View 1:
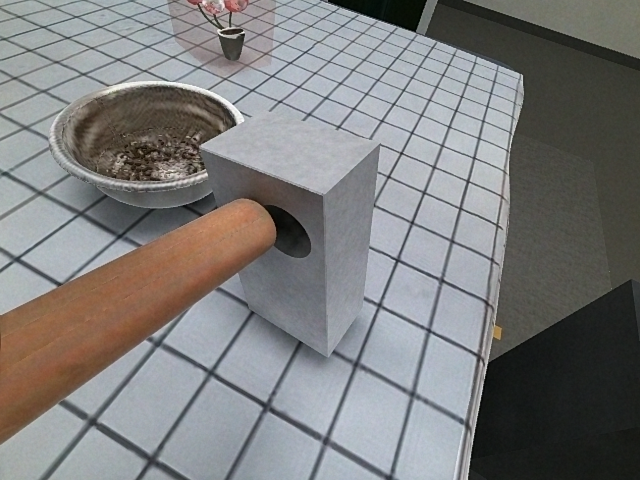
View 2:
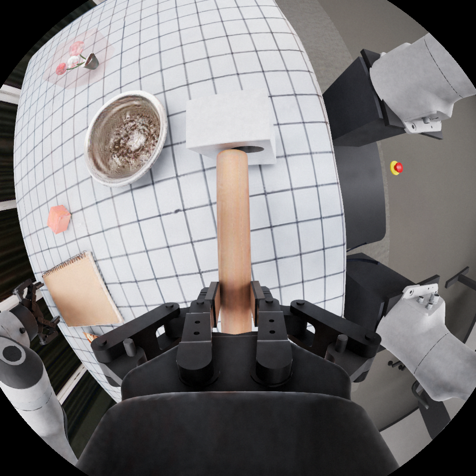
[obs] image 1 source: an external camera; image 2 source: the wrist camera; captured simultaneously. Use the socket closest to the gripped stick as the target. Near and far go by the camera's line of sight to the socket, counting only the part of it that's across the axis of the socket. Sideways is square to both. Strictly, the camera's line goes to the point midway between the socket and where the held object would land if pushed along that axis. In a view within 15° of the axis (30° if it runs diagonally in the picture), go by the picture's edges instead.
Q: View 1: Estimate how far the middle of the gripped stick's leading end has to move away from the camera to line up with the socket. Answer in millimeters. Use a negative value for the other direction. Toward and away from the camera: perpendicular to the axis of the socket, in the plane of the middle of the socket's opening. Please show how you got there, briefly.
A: View 1: leading end at (255, 223), socket at (282, 232)
View 2: leading end at (231, 153), socket at (246, 149)
Let g be the gap along the axis, d the offset away from view 1's camera, and s the offset downward in view 1
s ≈ -11.1 mm
In view 1 it looks 6.1 mm out along the axis: 0.85 g + 0.53 d + 0.02 s = 6.1
In view 2 it looks -13.2 mm across the axis (right is positive): -0.5 d + 0.87 s = -13.2
Solving: g = 3.0 mm, d = 7.1 mm
=> -7.1

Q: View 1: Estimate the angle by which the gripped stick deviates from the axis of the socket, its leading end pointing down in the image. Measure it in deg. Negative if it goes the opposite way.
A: 6

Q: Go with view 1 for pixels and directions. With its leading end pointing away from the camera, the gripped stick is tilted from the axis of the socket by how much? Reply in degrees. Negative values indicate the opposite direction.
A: 11
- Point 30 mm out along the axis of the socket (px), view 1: (234, 277)
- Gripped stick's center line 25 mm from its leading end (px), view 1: (213, 248)
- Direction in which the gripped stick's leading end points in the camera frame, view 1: [0.52, -0.44, 0.74]
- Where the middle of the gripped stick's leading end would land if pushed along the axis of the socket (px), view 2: (231, 150)
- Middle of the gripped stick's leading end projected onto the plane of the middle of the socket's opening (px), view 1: (259, 219)

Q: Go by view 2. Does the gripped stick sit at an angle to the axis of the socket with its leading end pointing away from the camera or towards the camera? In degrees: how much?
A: 13 degrees away
